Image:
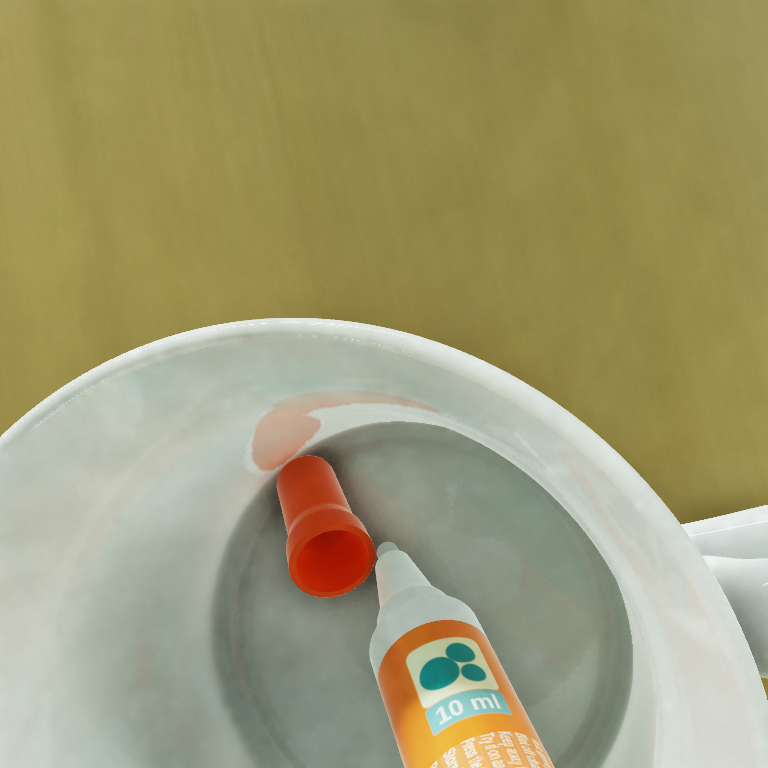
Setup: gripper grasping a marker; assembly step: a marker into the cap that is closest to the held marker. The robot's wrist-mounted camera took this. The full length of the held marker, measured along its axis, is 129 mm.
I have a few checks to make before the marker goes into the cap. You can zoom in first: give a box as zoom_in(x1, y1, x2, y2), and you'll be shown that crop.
zoom_in(300, 490, 560, 750)
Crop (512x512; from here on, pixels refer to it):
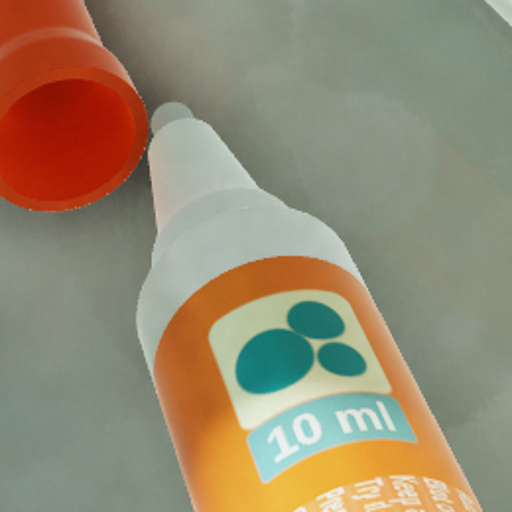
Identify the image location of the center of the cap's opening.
(64, 141)
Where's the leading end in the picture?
(169, 115)
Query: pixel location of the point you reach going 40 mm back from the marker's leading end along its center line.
(310, 453)
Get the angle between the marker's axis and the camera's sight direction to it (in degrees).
36°
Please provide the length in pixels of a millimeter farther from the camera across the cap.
9.1
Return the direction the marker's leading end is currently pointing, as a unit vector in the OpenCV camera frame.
[-0.23, -0.37, 0.90]
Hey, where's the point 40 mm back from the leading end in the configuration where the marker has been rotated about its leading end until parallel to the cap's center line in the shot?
(327, 468)
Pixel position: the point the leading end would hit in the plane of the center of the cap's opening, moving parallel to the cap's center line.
(163, 101)
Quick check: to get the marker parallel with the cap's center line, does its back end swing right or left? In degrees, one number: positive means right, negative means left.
1
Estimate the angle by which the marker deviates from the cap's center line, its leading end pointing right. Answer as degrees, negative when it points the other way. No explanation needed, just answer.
1
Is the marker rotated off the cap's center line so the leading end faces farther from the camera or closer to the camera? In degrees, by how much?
farther, 3°
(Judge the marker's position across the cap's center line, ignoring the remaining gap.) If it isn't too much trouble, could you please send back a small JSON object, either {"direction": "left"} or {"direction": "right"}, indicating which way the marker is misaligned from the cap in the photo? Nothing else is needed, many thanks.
{"direction": "right"}
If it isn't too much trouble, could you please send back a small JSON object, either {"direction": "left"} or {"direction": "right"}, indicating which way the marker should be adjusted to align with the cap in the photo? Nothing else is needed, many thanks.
{"direction": "left"}
